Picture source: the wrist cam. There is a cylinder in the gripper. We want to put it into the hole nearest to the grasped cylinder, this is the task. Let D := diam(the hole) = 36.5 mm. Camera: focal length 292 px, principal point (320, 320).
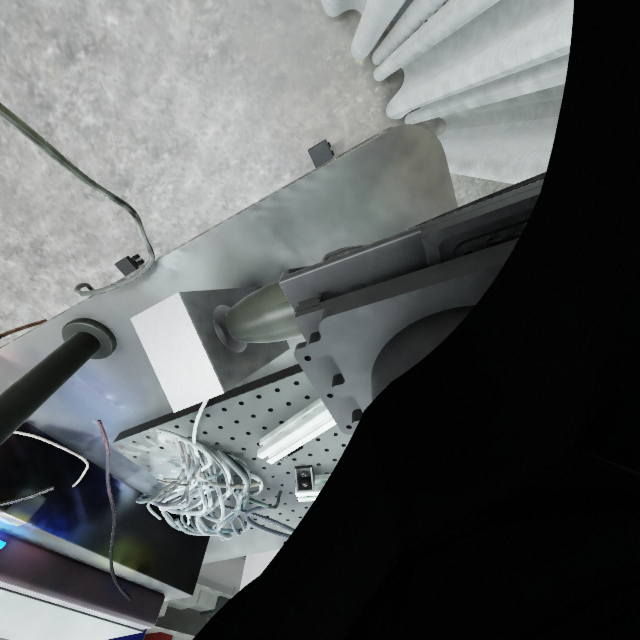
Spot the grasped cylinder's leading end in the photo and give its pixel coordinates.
(236, 325)

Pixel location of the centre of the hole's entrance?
(231, 328)

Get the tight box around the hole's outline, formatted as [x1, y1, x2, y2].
[212, 304, 247, 352]

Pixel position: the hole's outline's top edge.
(219, 305)

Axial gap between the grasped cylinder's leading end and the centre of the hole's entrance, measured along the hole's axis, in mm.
4.8 mm

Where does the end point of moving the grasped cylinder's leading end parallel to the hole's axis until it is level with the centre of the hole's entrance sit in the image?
(231, 327)

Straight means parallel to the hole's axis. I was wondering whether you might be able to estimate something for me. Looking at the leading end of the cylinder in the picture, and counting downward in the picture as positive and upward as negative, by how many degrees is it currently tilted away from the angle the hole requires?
-6°

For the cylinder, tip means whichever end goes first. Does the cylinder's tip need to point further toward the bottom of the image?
Yes

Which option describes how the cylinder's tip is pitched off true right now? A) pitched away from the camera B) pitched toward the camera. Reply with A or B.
A
